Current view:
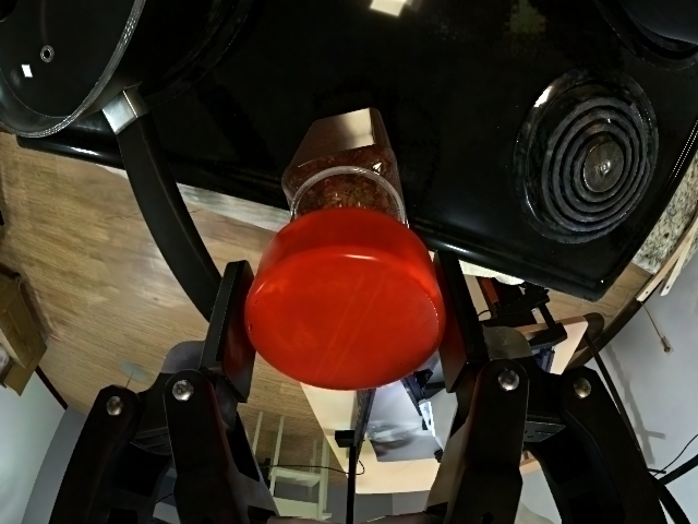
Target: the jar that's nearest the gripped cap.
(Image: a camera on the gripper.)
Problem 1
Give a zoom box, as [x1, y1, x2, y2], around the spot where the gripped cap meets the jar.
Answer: [180, 30, 540, 390]
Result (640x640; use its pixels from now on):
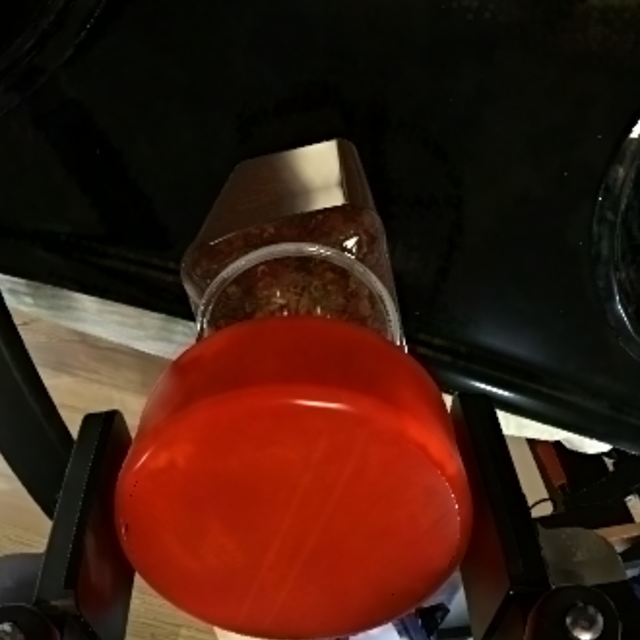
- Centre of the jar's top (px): [293, 384]
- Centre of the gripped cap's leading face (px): [294, 457]
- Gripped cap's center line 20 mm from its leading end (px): [290, 539]
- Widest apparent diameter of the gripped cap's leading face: 312 px
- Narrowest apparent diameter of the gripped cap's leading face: 245 px
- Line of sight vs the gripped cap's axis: 39°
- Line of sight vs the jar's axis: 34°
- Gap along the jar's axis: 34.8 mm
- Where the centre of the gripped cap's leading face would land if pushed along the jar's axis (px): [299, 355]

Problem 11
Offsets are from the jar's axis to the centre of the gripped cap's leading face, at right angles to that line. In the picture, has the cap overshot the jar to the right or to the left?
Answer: It has overshot to the right.

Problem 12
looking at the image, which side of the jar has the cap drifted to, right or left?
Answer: right

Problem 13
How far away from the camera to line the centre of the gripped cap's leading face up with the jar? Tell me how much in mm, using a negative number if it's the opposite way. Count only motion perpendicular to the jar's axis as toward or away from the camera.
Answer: 8.3

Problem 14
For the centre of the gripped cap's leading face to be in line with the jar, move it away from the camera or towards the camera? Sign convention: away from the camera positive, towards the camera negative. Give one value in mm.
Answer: 8.3
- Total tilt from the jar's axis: 2°
